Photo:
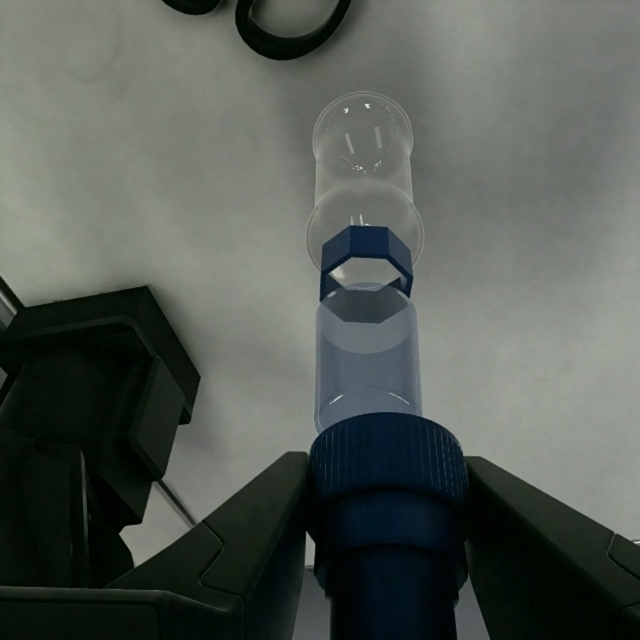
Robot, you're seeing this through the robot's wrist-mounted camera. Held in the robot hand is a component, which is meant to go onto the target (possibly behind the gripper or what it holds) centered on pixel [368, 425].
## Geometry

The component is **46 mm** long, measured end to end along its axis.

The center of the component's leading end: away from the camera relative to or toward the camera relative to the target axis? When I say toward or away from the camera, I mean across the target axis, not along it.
away
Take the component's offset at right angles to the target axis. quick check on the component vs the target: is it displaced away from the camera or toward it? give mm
away from the camera, 2.6 mm
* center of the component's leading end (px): (385, 459)
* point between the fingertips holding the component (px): (370, 480)
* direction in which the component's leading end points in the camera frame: [0.04, -0.67, 0.74]
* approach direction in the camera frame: [0.04, -0.69, 0.73]
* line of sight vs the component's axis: 55°
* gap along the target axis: 5.8 mm
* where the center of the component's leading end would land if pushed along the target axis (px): (384, 433)
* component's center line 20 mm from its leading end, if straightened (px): (389, 568)
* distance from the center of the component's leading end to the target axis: 3.9 mm
